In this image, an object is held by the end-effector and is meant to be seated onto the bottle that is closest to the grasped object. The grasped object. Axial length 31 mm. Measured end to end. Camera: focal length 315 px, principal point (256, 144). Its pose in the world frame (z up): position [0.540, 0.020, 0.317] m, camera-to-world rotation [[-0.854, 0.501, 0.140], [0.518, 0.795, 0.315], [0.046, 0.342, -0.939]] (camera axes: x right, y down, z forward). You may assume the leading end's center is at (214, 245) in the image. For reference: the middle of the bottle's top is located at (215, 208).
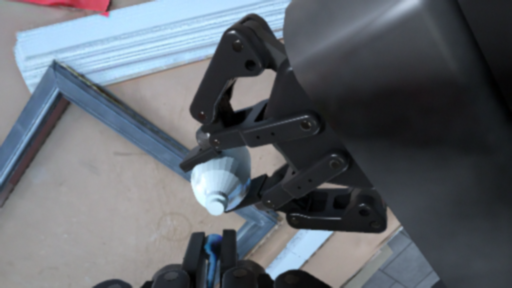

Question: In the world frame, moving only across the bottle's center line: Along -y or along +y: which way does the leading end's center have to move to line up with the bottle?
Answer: -y

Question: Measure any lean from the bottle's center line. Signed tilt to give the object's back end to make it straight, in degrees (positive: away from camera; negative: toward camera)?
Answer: +4°

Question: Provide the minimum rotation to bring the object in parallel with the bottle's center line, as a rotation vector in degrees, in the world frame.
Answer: [-4, 2, 0]

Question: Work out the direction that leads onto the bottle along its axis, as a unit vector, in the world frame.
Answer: [0.00, 0.00, -1.00]

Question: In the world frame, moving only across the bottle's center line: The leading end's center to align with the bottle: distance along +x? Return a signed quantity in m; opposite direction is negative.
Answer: -0.005

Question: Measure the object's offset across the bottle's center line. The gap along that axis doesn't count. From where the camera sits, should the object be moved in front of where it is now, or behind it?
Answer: in front

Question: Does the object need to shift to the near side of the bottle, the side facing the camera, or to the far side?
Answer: near

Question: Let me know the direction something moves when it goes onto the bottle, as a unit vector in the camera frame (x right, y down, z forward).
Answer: [-0.05, -0.34, 0.94]

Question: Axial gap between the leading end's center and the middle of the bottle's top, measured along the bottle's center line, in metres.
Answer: 0.020 m

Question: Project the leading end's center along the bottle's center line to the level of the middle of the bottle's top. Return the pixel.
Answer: (216, 222)
